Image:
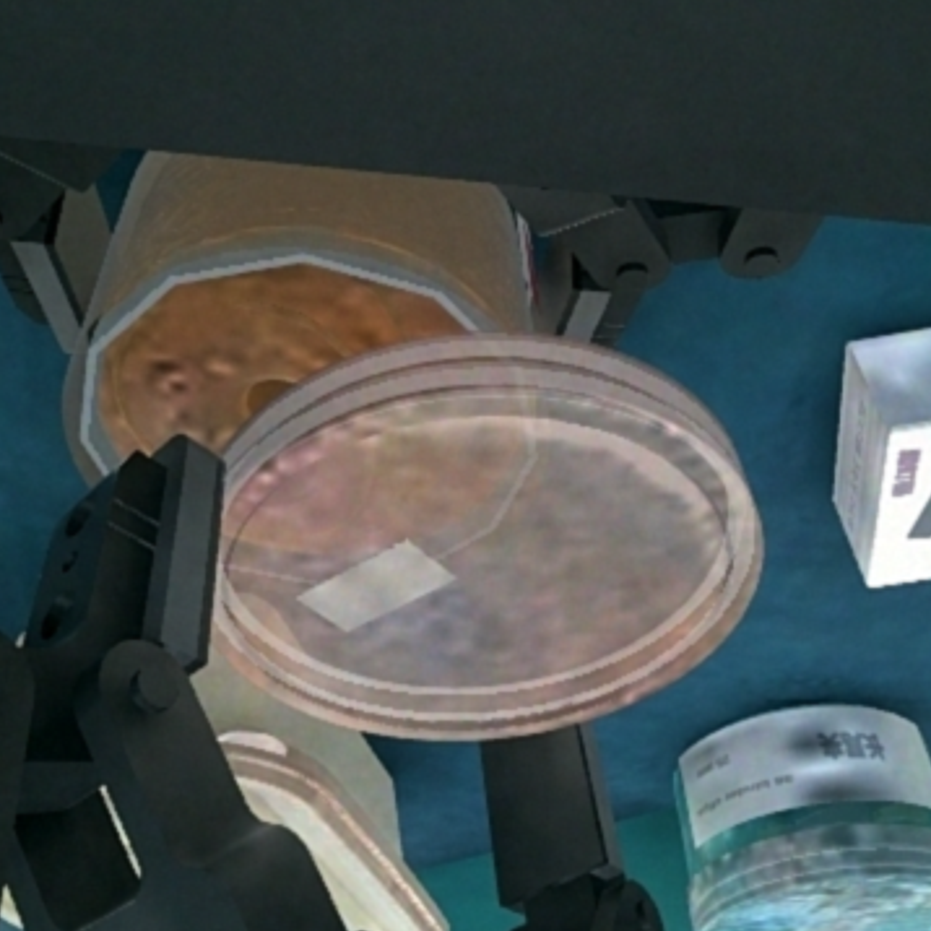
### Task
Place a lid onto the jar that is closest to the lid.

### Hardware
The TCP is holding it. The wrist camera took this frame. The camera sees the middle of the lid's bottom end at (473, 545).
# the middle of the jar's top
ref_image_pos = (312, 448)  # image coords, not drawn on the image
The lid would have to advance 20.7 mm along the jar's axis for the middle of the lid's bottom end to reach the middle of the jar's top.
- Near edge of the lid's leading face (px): (502, 329)
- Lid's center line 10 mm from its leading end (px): (477, 595)
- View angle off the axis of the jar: 45.3°
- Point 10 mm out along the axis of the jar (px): (307, 490)
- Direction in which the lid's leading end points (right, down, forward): [-0.05, -0.73, 0.68]
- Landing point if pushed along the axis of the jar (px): (469, 454)
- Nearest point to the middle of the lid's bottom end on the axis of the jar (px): (302, 540)
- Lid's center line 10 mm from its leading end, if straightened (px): (475, 596)
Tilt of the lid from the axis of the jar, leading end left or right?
Left
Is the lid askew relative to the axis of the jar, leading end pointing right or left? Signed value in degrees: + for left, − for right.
1.7
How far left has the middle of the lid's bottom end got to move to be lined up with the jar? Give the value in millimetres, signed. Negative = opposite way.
27.6
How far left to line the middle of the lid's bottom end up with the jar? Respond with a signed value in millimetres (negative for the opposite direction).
27.6
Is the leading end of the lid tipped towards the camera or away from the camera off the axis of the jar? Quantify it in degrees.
Away, 0.7°
